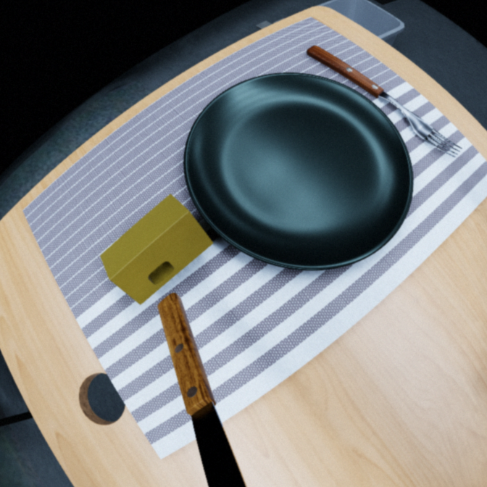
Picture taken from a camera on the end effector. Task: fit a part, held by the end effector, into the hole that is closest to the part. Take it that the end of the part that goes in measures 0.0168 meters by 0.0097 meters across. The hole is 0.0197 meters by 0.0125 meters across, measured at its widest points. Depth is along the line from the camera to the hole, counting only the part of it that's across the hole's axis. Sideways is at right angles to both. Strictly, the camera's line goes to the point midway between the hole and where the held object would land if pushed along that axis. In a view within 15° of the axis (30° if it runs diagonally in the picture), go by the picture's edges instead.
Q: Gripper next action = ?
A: Swing the part's tail end 7.0 degrees to the right and 12.0 degrees further from the camera, pivoting on its leading end. Roll it 2.2 degrees clockwise, as seen from its tail end. Shift the part 5.9 mm to the right and 7.0 mm nearer to the camera. Then guide it straight in.
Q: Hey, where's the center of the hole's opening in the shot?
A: (161, 273)
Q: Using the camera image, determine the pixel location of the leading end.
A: (168, 300)
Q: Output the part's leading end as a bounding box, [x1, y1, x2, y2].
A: [158, 292, 178, 308]
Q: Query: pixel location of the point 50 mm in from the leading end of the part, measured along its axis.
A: (182, 344)
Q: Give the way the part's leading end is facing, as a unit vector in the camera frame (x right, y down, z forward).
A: [-0.19, -0.51, 0.84]
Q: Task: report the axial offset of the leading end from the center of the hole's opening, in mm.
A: 21.7 mm
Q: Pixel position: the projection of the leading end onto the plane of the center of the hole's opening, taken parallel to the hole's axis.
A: (158, 283)
